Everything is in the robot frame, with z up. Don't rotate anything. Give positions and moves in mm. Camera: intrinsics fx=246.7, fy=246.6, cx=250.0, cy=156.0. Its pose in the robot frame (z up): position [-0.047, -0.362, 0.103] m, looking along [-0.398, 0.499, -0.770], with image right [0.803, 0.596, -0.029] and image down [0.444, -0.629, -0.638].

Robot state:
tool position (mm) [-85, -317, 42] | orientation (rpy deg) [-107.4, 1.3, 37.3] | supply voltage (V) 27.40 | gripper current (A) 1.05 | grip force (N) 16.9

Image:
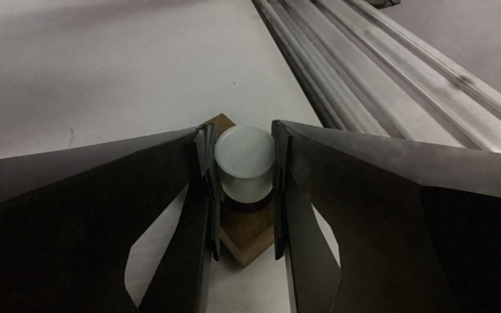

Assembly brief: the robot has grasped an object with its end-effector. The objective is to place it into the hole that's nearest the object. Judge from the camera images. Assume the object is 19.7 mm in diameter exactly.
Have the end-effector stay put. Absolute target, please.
[-85, -317, 42]
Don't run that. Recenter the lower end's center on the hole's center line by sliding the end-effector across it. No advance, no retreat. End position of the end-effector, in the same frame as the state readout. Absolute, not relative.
[-85, -317, 42]
